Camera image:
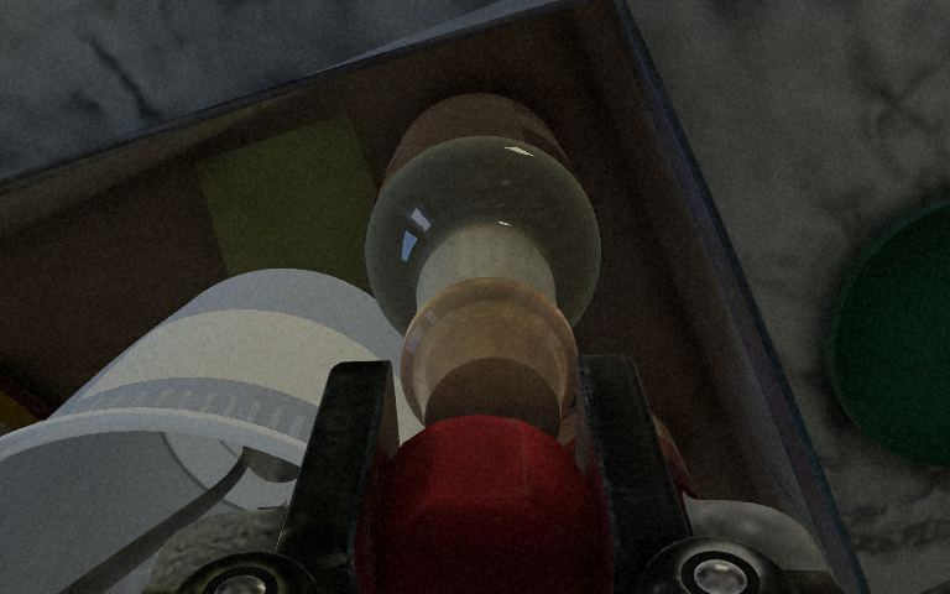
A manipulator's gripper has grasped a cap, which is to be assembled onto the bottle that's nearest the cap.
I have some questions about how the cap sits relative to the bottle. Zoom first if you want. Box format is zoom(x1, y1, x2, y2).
zoom(270, 204, 660, 594)
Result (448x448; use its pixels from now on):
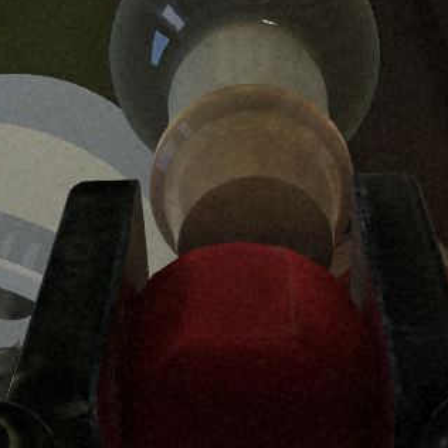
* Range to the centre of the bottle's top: 13.2 cm
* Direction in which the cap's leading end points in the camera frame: [0.00, -0.41, 0.91]
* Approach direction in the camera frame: [-0.01, -0.29, 0.96]
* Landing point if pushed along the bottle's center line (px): (241, 271)
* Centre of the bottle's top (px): (255, 249)
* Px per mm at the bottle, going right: 8.9
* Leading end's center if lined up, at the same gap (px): (260, 321)

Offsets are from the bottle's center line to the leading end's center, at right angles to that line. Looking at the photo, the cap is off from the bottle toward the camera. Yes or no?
No
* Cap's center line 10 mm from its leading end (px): (244, 411)

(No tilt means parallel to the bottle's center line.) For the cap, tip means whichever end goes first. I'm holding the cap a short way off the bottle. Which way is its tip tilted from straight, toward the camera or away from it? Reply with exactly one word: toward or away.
toward

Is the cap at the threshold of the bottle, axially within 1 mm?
No
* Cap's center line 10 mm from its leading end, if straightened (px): (245, 399)
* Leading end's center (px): (244, 345)
